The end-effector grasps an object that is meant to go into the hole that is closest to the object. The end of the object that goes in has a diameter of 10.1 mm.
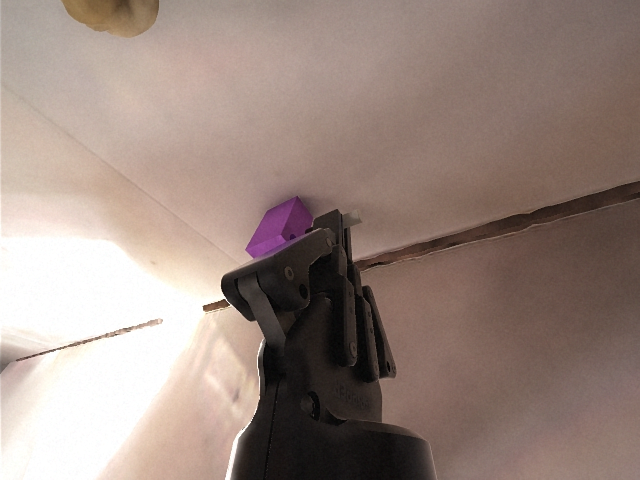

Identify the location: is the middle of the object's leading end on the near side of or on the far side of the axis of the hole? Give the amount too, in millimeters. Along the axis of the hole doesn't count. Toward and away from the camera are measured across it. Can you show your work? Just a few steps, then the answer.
Leading end at (308, 235), hole at (294, 240)
Gap along the axis ≈ 16.0 mm
Pushed straight in, it lands at (292, 241)
Its miss has a component of 2.1 px to the near side
Scale that way ≈ 0.66 px/mm
Offset = 2.1 / 0.66 = 3.2 mm
Answer: near side, 3.2 mm

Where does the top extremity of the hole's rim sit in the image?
(291, 234)

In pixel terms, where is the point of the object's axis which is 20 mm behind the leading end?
(330, 226)

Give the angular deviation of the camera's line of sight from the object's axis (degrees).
62 degrees

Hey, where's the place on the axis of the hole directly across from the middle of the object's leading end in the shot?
(309, 233)

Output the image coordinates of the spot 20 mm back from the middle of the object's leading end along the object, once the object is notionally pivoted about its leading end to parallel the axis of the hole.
(330, 226)
